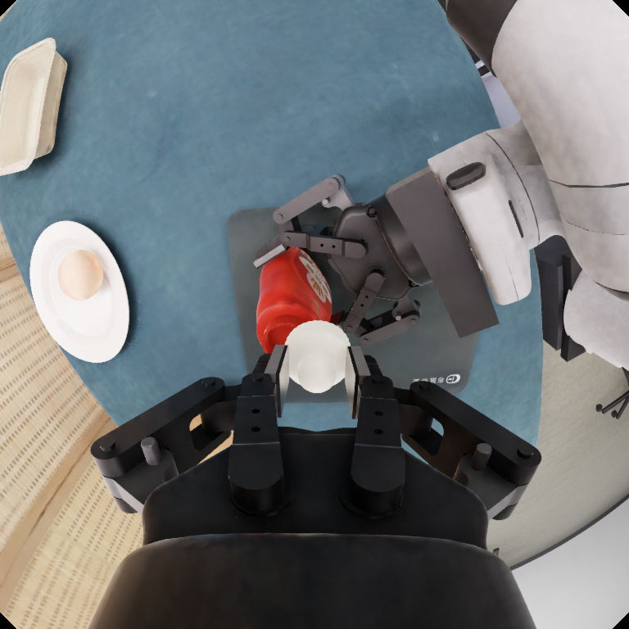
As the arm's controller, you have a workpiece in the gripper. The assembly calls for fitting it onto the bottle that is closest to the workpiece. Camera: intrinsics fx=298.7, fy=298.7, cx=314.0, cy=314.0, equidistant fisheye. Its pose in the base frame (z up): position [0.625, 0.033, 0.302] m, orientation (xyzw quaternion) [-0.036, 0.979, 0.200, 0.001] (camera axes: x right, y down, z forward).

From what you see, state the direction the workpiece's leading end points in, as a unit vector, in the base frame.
[0.00, 0.00, -1.00]
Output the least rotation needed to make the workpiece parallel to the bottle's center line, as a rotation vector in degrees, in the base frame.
[0, 0, 0]
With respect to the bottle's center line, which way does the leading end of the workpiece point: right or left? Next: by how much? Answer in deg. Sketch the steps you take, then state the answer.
Leading end at (317, 350)
30 mm back along its center line: (316, 380)
If it were straight, that would be at (317, 380)
The difference has a component of 0.2 px left
At about 2.01 px/mm, that's 0.2 / 2.01 = 0.1 mm
Its rear end leans asin(0.1 / 30) = 0° that way
Answer: 0°
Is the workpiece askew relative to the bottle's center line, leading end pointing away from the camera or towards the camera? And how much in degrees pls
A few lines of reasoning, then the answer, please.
If it were straight, the workpiece would be seen about 30° from end-on
It's seen about 30° from end-on
Its rear end leans 30 - 30 = 0°
Answer: 0°
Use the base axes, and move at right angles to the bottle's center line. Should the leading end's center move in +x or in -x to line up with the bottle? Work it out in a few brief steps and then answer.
Move right ≈ -19.1 mm, along [-1.00, 0.05, 0.00]
Move away from the camera ≈ 3.7 mm, along [0.05, 1.00, 0.00]
x: -19.1 × -1.0 + 3.7 × 0.05 = 19.3 mm
Answer: +x
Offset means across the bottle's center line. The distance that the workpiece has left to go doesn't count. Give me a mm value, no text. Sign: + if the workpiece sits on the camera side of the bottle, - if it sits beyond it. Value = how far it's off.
3.7
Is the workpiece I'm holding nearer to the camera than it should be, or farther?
It's nearer than it should be.
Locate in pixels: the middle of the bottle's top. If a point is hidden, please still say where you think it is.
(286, 344)
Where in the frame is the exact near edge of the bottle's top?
(288, 322)
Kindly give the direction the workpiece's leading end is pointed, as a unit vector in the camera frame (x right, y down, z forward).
[0.02, -0.39, 0.92]
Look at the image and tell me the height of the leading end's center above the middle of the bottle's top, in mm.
9.2 mm
